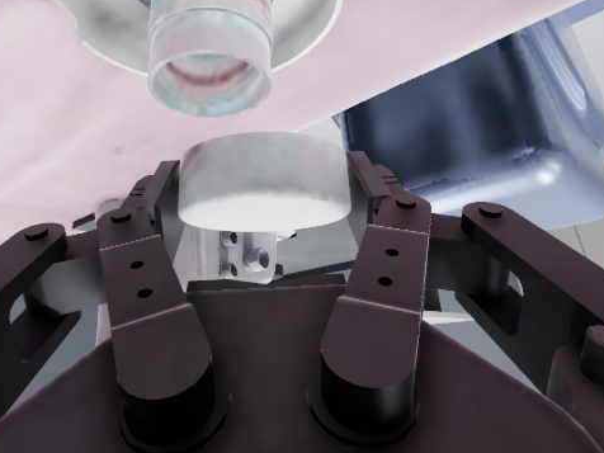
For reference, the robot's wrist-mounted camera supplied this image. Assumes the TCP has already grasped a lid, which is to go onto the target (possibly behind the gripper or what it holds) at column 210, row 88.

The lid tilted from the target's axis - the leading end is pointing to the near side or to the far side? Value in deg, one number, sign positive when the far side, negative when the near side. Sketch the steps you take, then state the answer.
If it were straight, the lid would be seen about 67° from end-on
It's seen about 72° from end-on
Its rear end leans 72 - 67 = 5° to the far side, so its leading end points to the near side
Final answer: -5

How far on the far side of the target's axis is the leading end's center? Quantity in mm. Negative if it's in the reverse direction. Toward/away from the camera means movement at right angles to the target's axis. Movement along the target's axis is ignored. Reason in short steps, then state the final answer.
Leading end at (263, 161), target at (210, 88)
Gap along the axis ≈ 30.4 mm
Pushed straight on, it lands at (260, 86)
Its miss has a component of 1.9 px to the near side
Scale that way ≈ 1.46 px/mm
Offset = 1.9 / 1.46 = 1.3 mm
Final answer: -1.3

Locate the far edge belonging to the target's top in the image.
(213, 118)

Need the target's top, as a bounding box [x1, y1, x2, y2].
[148, 50, 271, 117]

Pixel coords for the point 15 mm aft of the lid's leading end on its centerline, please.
(264, 205)

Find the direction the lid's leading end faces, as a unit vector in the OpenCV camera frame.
[-0.03, -0.92, 0.38]
